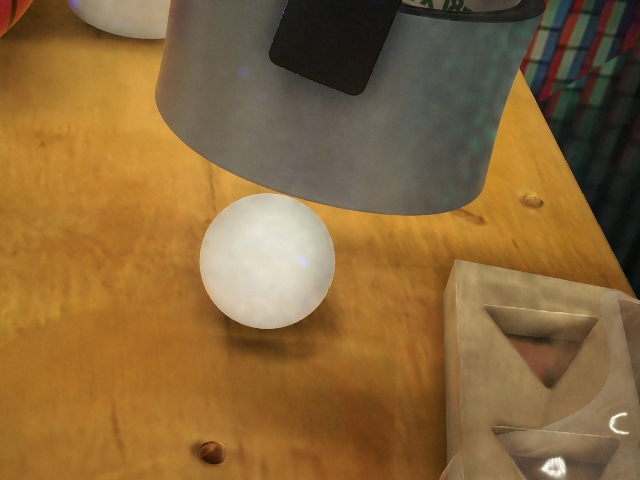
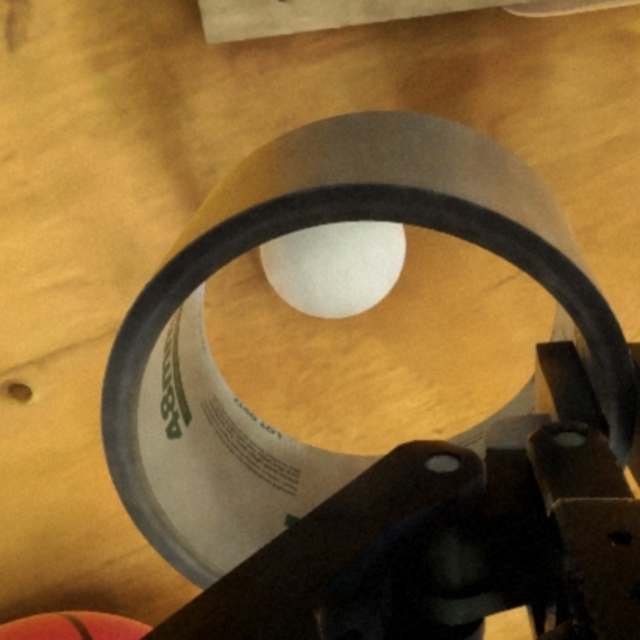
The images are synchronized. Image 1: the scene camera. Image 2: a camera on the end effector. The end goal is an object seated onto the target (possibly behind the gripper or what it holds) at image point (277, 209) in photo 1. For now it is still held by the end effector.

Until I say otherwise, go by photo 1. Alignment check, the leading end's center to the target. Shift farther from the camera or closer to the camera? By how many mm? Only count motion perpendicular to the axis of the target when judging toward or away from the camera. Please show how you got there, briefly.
Photo 1: leading end at (322, 130), target at (277, 209)
Photo 2: leading end at (377, 306), target at (342, 276)
Let g be the gap along the axis, d the offset away from photo 1's camera, and s the offset to the right in photo 1
s ≈ 7.5 mm
In photo 1 it looks 22.8 mm out along the axis: 0.79 g + 0.61 d - 0.01 s = 22.8
In photo 2 it looks 5.5 mm across the axis (right is positive): -0.99 d + 0.16 s = 5.5
Solving: g = 32.3 mm, d = -4.3 mm
=> Farther, 4.3 mm
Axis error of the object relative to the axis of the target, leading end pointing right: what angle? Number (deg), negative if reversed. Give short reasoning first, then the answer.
Leading end at (322, 130)
10 mm back along its center line: (331, 95)
If it were straight, that would be at (329, 98)
The difference has a component of 2.0 px right
At about 3.87 px/mm, that's 2.0 / 3.87 = 0.5 mm
Its rear end leans asin(0.5 / 10) = 3° that way, so its leading end points left
=> -3
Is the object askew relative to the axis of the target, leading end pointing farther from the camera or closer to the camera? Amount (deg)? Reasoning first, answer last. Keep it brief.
Leading end at (322, 130)
10 mm back along its center line: (331, 95)
If it were straight, that would be at (329, 98)
The difference has a component of 4.2 px farther from the camera
At about 2.03 px/mm, that's 4.2 / 2.03 = 2.1 mm
Its rear end leans asin(2.1 / 10) = 12° that way, so its leading end points closer to the camera
=> Closer, 12°
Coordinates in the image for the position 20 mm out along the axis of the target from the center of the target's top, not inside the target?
(289, 152)
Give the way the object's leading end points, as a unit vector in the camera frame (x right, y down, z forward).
[-0.25, 0.86, 0.44]
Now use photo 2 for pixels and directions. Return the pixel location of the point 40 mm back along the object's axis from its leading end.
(366, 404)
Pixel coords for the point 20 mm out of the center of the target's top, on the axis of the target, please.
(353, 312)
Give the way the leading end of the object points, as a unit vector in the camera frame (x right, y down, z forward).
[-0.02, -0.34, 0.94]
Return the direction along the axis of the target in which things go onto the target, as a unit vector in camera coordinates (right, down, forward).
[-0.23, -0.37, 0.90]
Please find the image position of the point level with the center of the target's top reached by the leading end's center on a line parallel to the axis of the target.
(356, 247)
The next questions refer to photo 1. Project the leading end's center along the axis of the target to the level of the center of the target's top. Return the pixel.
(301, 224)
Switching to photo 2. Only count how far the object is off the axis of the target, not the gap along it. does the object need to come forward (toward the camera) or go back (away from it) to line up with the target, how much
back, 6.5 mm
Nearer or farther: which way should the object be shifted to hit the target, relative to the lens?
Farther
